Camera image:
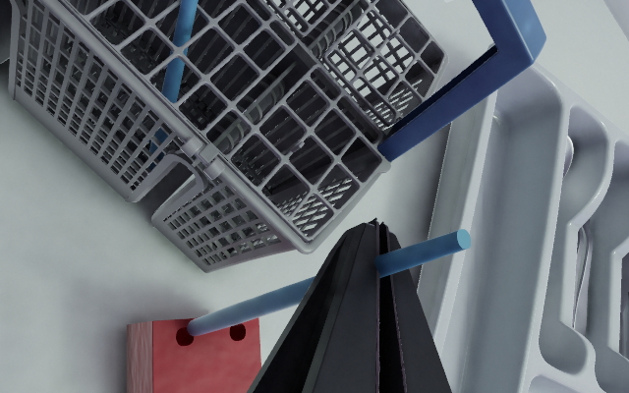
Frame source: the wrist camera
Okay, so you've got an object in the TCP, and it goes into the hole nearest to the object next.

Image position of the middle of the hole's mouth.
(185, 336)
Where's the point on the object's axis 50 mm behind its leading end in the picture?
(228, 317)
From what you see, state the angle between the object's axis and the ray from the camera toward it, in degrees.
15°
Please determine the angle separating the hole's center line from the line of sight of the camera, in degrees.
17°
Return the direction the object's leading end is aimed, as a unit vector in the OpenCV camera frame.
[-0.44, 0.30, 0.85]
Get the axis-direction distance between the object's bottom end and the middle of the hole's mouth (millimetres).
4.1 mm
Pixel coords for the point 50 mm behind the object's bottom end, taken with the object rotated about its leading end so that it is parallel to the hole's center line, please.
(236, 324)
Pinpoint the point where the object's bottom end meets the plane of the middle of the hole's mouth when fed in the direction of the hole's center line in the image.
(192, 328)
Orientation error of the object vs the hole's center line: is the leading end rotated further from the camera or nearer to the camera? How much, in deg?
further, 4°
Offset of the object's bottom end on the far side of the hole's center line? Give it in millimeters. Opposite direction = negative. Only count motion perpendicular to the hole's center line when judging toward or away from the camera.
3.4
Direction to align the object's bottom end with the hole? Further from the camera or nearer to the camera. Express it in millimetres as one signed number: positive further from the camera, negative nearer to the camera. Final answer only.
-3.4
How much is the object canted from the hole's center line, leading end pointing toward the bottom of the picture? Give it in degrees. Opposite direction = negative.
3
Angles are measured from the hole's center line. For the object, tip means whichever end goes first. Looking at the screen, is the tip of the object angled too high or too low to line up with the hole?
Too low
